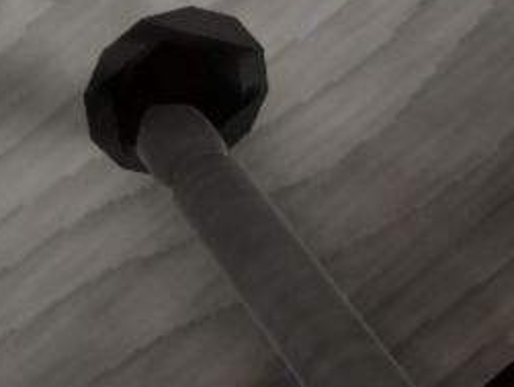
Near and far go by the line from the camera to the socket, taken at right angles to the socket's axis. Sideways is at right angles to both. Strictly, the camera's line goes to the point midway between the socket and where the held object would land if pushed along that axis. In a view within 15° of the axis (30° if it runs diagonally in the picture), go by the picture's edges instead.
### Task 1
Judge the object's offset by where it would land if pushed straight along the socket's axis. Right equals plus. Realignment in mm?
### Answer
2 mm
